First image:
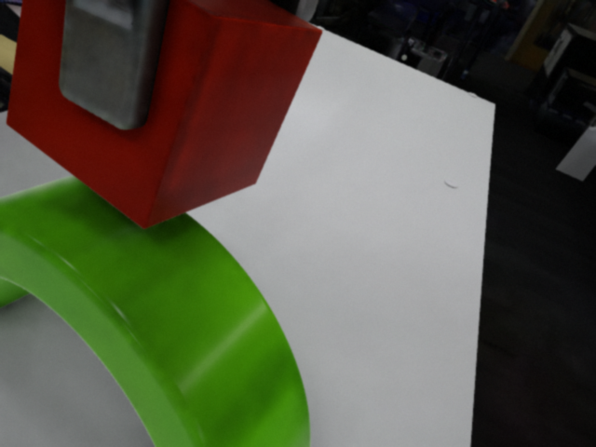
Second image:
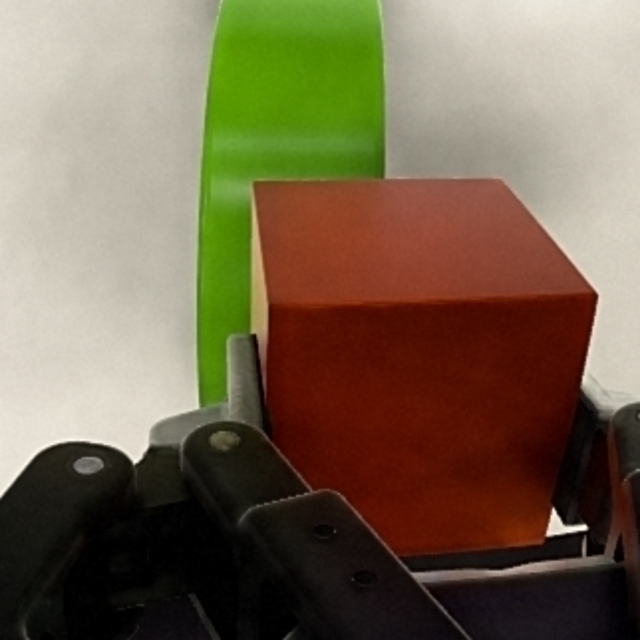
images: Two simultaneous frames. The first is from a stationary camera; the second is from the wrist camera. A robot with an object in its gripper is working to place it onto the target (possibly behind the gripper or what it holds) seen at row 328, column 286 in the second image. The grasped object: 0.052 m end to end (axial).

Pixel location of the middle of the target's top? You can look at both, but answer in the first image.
(125, 229)

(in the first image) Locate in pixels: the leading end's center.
(143, 157)

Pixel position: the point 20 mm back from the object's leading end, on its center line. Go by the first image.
(161, 95)

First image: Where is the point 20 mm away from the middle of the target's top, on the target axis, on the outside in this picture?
(134, 166)

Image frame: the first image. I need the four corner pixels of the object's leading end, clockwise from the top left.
(3, 124), (143, 108), (256, 184), (143, 230)

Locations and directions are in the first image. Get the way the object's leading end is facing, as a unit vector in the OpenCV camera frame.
[-0.39, 0.79, 0.47]

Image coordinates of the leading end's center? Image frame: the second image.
(372, 292)

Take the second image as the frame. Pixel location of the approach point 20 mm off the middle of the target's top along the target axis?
(282, 372)

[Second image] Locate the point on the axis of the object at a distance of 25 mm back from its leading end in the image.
(394, 354)

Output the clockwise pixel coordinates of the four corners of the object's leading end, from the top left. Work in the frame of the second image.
(250, 179), (502, 177), (475, 389), (250, 398)

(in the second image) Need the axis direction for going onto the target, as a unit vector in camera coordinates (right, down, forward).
[0.11, -0.36, 0.93]

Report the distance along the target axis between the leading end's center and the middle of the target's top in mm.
9.3 mm

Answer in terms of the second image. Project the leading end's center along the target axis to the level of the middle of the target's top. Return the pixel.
(370, 275)

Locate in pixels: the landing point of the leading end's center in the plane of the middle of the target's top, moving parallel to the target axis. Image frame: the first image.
(139, 183)

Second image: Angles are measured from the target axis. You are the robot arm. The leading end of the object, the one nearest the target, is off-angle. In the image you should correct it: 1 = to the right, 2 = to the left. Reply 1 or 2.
1

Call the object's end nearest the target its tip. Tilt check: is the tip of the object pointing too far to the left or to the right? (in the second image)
left

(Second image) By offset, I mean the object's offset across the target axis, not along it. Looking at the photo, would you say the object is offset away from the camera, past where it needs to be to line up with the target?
No

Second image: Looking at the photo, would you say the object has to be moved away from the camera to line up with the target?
Yes

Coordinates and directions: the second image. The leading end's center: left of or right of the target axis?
right

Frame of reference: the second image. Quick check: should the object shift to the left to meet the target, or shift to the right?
It should shift to the left.

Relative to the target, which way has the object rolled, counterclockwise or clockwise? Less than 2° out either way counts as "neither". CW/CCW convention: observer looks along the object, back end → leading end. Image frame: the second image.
neither

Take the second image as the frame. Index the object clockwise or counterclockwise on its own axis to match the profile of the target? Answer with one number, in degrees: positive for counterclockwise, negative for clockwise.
-1

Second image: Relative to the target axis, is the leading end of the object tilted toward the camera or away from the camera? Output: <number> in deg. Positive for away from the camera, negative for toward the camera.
-3
